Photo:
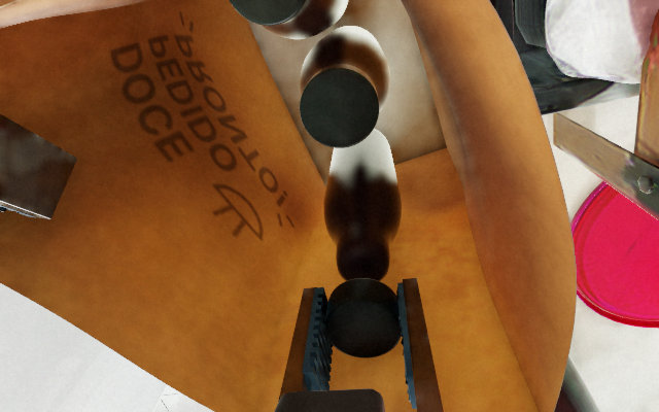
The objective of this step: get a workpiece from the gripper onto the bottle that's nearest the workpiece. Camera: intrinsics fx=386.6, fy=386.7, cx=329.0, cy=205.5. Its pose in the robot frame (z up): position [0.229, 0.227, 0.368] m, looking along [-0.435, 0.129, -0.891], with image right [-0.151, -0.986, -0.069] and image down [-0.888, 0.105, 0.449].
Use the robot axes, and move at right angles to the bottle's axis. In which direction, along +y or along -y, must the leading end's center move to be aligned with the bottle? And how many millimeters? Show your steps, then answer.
Move right ≈ 0.0 mm, along [-0.10, -0.99, 0.00]
Move to the far side ≈ -4.5 mm, along [-0.99, 0.10, 0.00]
y: 0.0 × -0.99 + -4.5 × 0.1 = -0.4 mm
So: 0.4 mm -y
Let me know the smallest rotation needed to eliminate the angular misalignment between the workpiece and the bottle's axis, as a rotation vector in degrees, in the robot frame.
[2, -1, 0]
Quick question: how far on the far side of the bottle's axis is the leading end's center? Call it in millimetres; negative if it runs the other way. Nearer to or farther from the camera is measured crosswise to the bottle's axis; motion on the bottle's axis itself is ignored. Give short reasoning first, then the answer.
Leading end at [363, 306], bottle at [363, 269]
Gap along the axis ≈ 21.0 mm
Pushed straight on, it lands at [363, 277]
Its miss has a component of 7.5 px to the far side
Scale that way ≈ 1.68 px/mm
Offset = 7.5 / 1.68 = 4.5 mm
So: 4.5
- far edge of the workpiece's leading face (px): [364, 333]
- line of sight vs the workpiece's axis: 41 degrees
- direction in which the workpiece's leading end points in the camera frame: [0.10, -0.44, 0.89]
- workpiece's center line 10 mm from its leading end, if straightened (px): [363, 322]
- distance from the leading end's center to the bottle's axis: 4.5 mm
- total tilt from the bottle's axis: 2 degrees
